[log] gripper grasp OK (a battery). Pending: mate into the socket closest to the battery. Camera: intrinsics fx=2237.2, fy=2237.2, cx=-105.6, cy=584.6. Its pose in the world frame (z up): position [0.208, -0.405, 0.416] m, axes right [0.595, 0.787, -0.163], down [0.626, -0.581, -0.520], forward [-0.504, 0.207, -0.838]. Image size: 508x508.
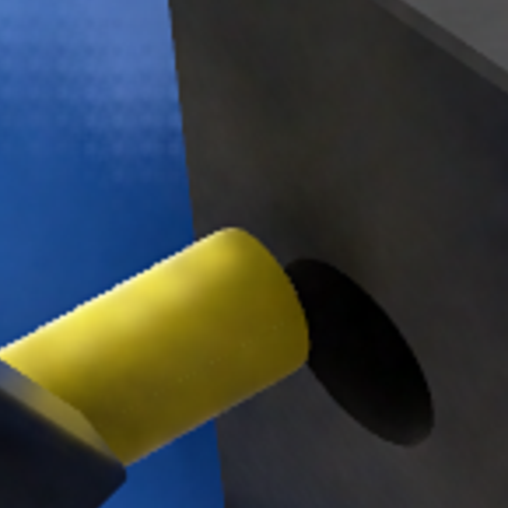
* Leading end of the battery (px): (266, 296)
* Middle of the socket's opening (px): (354, 353)
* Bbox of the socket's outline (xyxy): [279, 258, 433, 446]
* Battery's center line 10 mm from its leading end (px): (136, 368)
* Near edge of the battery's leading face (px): (291, 275)
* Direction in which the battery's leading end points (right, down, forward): [0.86, -0.48, 0.19]
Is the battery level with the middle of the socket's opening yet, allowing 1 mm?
No
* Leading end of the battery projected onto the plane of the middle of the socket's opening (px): (312, 263)
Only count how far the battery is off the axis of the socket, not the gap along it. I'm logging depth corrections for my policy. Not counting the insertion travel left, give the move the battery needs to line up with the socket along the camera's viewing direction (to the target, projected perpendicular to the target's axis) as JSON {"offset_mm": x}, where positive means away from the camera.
{"offset_mm": 3}
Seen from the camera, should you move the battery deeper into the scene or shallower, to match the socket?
Deeper
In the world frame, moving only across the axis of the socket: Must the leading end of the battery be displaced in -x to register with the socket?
No
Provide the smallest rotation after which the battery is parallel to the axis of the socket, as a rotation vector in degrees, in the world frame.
[3, 0, 5]
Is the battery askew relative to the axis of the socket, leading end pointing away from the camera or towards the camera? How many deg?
0°
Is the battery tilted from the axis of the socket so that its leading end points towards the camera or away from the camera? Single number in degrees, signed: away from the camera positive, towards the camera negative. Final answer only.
0
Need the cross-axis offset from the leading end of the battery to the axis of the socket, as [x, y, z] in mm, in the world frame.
[4.1, -0.1, -5.7]
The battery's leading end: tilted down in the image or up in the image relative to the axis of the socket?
Down
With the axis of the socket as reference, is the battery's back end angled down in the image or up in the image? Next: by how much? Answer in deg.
Up, 6°
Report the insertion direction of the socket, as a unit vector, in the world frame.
[0.02, 1.00, 0.00]
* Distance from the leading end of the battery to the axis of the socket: 7 mm
